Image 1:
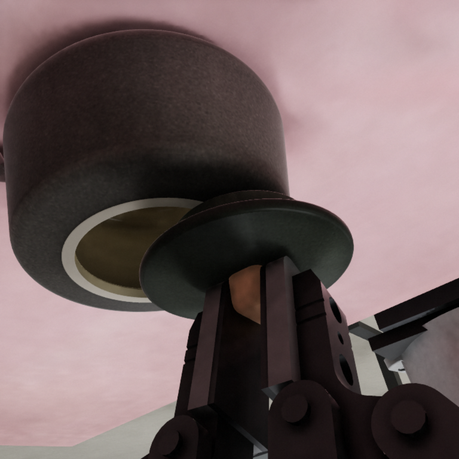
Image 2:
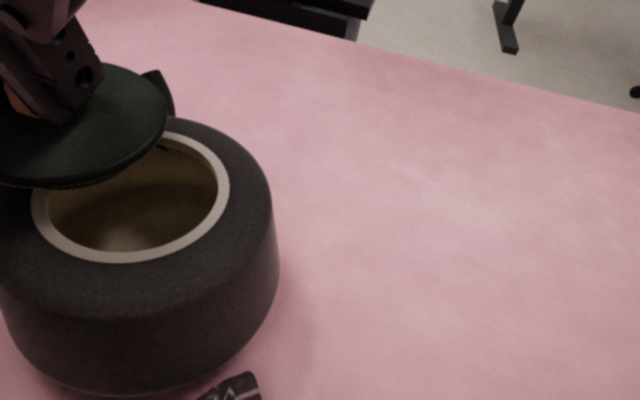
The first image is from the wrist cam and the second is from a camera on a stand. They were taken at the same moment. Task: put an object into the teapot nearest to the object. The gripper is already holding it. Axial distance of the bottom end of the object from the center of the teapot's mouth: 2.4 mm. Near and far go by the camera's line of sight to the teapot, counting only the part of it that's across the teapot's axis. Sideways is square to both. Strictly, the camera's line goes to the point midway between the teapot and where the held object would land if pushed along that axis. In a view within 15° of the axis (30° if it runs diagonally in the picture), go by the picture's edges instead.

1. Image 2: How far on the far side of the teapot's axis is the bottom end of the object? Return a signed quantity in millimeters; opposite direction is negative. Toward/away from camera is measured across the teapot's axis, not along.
23
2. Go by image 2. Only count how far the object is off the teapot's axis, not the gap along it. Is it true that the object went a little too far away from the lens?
Yes
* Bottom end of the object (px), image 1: (241, 236)
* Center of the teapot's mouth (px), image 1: (160, 258)
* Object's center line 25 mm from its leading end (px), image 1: (256, 312)
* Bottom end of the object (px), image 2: (74, 144)
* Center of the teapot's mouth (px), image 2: (136, 186)
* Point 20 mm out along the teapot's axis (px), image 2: (125, 137)
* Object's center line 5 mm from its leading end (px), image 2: (70, 132)
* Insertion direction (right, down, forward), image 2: [-0.16, 0.67, 0.72]
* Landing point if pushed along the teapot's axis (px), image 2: (76, 149)
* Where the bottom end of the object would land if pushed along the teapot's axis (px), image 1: (239, 230)
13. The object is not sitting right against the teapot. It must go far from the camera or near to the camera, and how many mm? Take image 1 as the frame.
Far from the camera, by 9 mm.
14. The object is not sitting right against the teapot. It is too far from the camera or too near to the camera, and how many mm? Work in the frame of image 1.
Too near to the camera, by 9 mm.
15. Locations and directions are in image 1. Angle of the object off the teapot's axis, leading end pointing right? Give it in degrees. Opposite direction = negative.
1
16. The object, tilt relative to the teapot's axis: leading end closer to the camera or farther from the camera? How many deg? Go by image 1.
0 degrees
